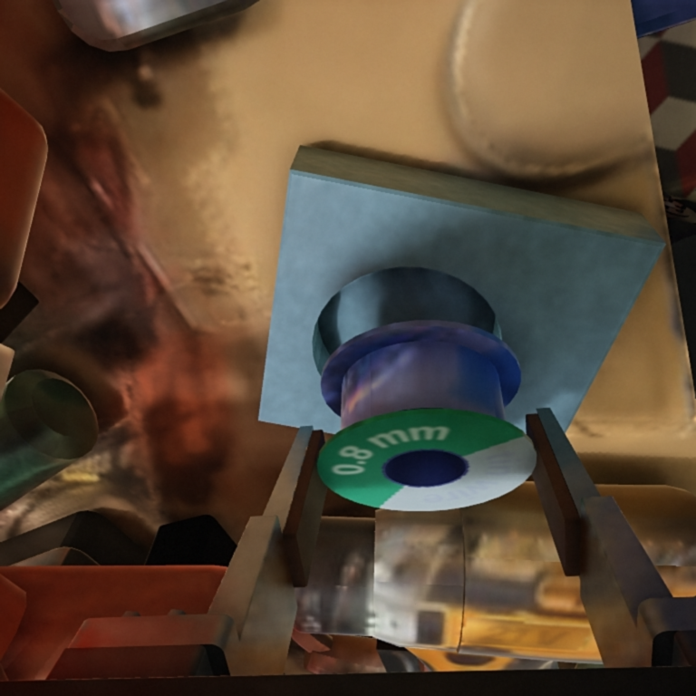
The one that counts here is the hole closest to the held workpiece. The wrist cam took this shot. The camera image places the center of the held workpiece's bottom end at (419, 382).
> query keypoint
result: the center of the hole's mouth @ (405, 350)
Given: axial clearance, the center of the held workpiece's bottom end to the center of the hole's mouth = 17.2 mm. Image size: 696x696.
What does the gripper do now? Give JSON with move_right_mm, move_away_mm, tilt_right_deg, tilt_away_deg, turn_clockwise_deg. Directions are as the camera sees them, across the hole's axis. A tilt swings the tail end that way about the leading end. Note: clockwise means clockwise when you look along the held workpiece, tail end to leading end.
{"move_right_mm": -3.6, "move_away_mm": 0.9, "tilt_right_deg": -1, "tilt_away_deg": -18, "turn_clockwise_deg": 0}
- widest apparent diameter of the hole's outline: 190 px
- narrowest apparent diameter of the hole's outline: 154 px
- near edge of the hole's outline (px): (402, 266)
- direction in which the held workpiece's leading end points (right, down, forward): [0.01, -0.80, 0.60]
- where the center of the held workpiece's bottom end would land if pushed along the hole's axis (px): (417, 347)
